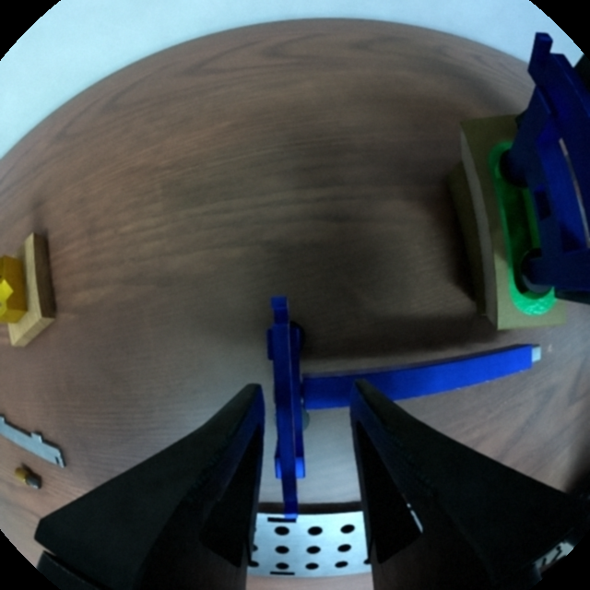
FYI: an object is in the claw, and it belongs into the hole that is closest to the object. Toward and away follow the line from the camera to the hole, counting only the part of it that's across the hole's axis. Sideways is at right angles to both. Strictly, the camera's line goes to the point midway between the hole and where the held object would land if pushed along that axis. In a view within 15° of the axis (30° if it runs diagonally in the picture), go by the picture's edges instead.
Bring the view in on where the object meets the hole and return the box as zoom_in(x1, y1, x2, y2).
zoom_in(290, 50, 590, 350)
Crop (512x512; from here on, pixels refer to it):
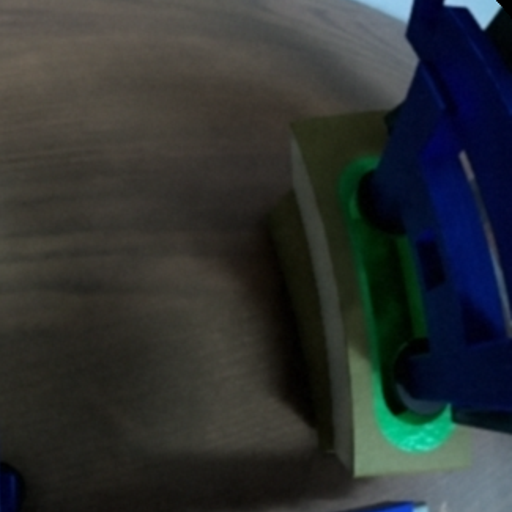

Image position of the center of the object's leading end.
(408, 287)

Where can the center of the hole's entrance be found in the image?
(406, 296)

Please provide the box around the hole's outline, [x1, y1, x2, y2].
[350, 178, 451, 425]

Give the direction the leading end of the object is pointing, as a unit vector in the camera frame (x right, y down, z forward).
[0.53, -0.07, 0.85]

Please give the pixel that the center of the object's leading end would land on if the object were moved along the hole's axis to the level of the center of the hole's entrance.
(405, 290)

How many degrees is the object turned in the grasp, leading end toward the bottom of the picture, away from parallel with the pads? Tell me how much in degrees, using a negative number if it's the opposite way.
0

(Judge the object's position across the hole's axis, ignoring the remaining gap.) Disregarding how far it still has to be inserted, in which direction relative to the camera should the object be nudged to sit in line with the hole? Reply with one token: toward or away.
toward

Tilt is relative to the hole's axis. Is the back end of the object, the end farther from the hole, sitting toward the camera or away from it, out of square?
Away from it
